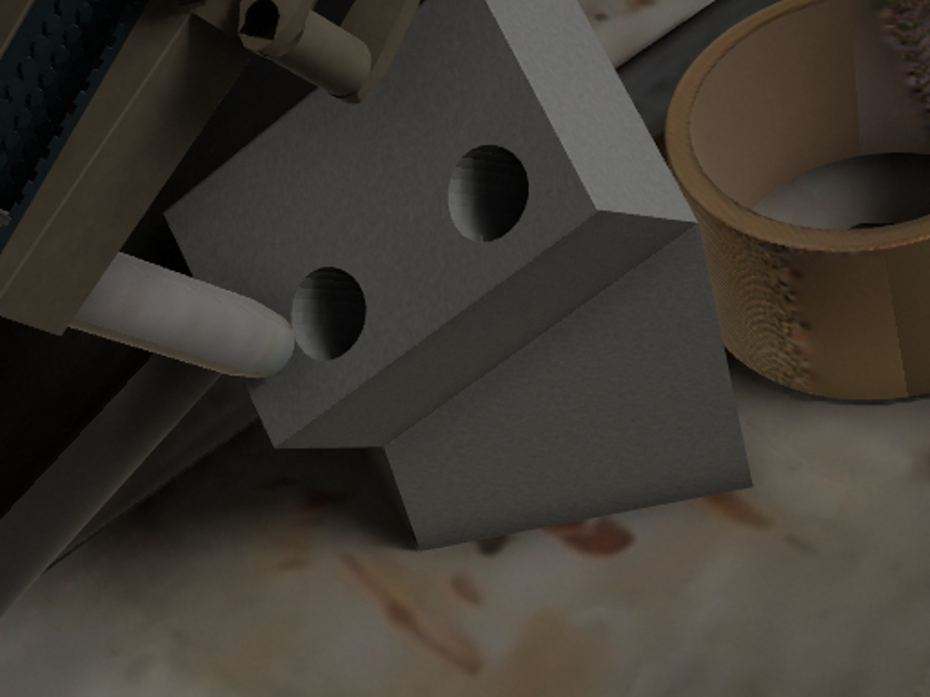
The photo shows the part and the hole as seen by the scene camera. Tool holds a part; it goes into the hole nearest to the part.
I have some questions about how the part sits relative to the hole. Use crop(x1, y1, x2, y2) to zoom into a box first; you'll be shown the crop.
crop(20, 140, 430, 550)
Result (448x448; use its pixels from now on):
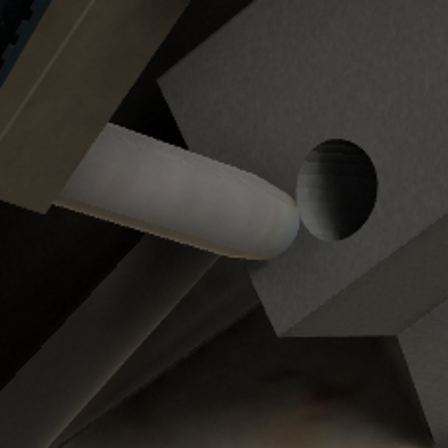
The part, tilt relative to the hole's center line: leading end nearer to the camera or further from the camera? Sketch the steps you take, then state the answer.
Leading end at (272, 226)
50 mm back along its center line: (116, 178)
If it were straight, that would be at (89, 219)
The difference has a component of 22.3 px nearer to the camera
At about 4.67 px/mm, that's 22.3 / 4.67 = 4.8 mm
Its rear end leans asin(4.8 / 50) = 6° that way, so its leading end points further from the camera
Final answer: further
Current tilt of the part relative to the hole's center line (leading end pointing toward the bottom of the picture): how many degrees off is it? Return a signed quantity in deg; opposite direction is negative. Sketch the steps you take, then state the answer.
Leading end at (272, 226)
50 mm back along its center line: (116, 178)
If it were straight, that would be at (89, 219)
The difference has a component of 42.4 px toward the top of the picture
At about 6.07 px/mm, that's 42.4 / 6.07 = 7.0 mm
Its rear end leans asin(7.0 / 50) = 8° that way, so its leading end points toward the bottom of the picture
Final answer: 8
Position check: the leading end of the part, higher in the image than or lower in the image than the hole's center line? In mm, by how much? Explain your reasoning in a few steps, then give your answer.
Leading end at (272, 226), hole at (336, 191)
Gap along the axis ≈ 3.8 mm
Pushed straight in, it lands at (284, 226)
Its miss has a component of 38.0 px toward the bottom of the picture
Scale that way ≈ 5.57 px/mm
Offset = 38.0 / 5.57 = 6.8 mm
Final answer: 6.8 mm lower
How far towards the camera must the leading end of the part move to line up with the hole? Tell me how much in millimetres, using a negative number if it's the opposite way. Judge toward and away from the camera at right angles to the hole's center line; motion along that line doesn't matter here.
11.0
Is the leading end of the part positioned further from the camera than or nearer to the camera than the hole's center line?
further
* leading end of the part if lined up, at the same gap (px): (323, 190)
